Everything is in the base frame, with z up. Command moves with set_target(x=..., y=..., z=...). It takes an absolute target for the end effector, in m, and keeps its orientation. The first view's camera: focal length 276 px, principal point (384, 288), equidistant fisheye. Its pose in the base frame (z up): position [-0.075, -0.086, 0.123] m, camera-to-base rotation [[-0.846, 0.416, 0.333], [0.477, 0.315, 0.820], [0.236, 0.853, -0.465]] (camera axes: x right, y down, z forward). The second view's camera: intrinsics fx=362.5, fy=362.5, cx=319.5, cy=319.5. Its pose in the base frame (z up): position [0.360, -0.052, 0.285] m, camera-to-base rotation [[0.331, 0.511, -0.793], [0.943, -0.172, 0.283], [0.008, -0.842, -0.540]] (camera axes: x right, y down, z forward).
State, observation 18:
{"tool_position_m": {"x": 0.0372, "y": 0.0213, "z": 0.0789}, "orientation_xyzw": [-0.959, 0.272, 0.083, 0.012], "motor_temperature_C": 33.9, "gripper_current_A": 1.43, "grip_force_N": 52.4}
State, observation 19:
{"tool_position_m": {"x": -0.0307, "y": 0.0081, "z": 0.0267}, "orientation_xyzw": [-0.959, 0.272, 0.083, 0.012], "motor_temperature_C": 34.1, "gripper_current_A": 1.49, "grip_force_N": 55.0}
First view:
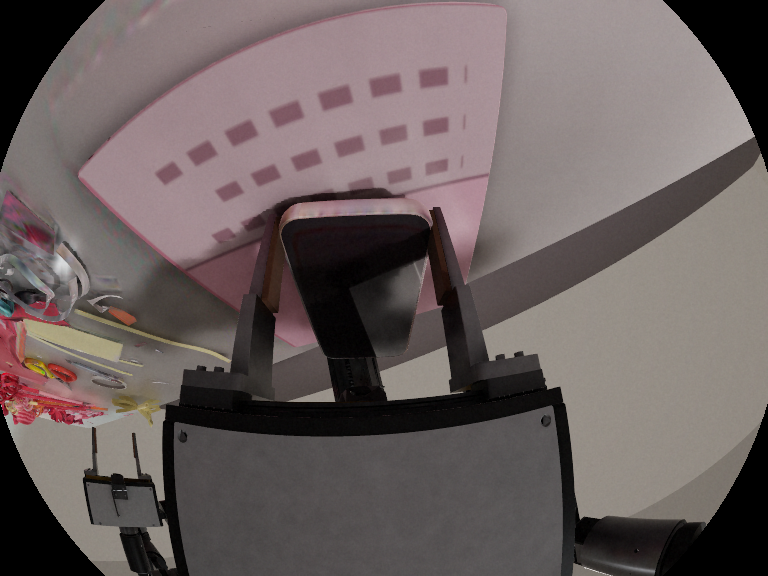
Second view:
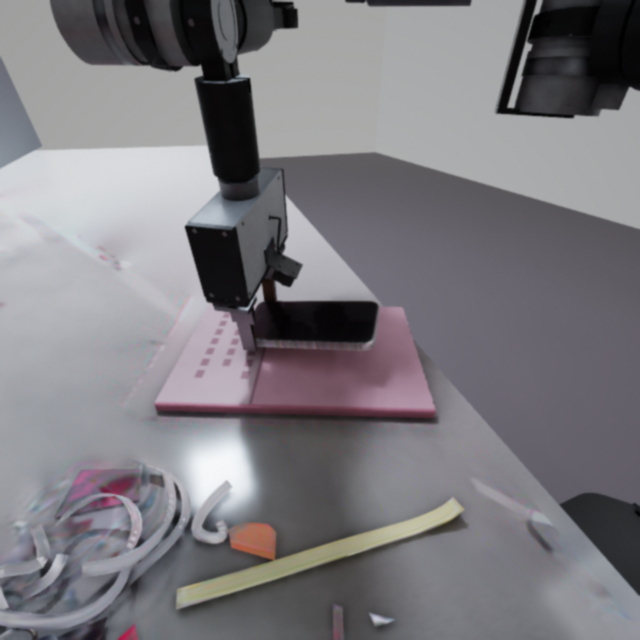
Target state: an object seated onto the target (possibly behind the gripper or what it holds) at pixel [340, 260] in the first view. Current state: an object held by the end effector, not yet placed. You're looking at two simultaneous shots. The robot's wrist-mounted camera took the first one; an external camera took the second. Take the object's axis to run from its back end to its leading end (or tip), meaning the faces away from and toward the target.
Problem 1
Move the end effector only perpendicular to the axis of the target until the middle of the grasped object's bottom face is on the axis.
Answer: set_target(x=-0.0293, y=-0.0066, z=0.0267)
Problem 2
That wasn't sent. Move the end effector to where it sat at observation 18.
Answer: set_target(x=0.0372, y=0.0213, z=0.0789)
